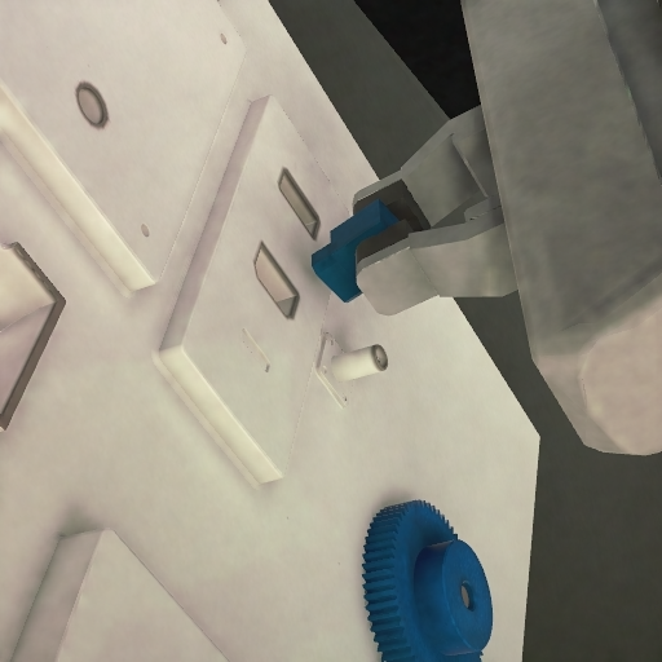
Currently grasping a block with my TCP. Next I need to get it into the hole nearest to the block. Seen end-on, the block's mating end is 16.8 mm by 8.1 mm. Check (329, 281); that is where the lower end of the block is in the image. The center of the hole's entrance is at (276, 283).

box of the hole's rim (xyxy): [256, 246, 296, 314]
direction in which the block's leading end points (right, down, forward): [-0.78, 0.50, 0.38]
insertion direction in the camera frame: [-0.86, 0.27, 0.44]
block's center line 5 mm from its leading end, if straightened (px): (344, 276)
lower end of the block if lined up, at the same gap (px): (309, 272)
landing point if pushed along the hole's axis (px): (297, 291)

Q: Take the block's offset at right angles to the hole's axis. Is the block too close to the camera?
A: No.

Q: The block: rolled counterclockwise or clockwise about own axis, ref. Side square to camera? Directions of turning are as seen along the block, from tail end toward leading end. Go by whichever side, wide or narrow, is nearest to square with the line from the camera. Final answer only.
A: counterclockwise

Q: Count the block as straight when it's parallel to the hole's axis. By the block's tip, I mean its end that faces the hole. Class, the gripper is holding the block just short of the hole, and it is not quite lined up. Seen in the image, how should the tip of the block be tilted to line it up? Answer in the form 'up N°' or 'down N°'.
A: up 14°

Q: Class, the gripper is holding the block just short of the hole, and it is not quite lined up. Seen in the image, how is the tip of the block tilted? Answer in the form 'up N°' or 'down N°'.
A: down 14°

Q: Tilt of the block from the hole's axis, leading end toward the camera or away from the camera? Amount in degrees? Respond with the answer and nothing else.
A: toward, 4°

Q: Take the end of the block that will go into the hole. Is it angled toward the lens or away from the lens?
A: Toward the lens

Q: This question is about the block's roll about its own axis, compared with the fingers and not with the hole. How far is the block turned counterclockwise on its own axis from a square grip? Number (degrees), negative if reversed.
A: 0
